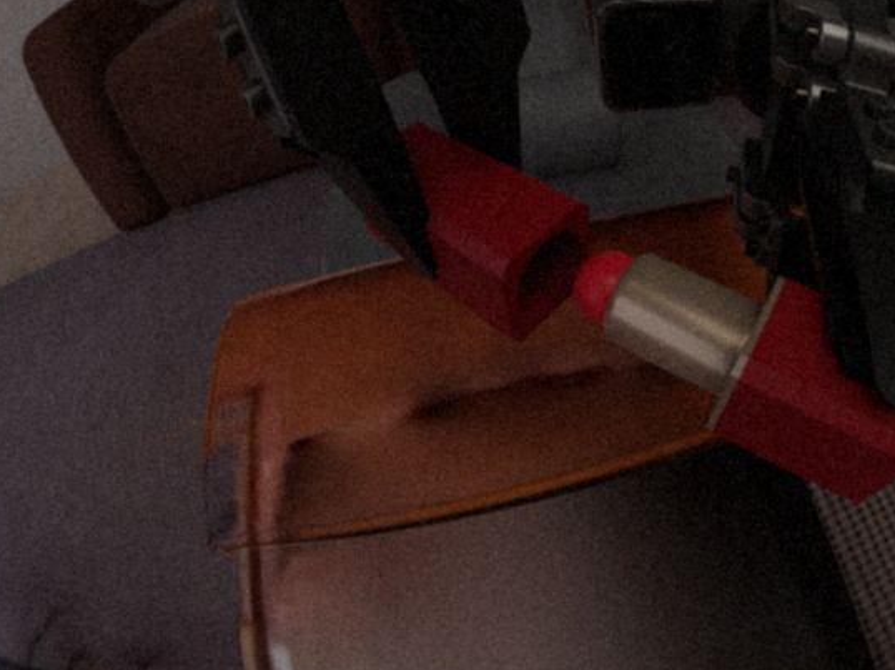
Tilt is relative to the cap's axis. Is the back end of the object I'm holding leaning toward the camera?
No.
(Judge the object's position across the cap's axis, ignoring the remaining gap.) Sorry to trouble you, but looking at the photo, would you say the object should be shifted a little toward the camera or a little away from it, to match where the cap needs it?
toward
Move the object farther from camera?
No
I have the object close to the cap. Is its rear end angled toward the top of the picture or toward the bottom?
Top
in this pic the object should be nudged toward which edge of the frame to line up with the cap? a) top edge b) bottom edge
b
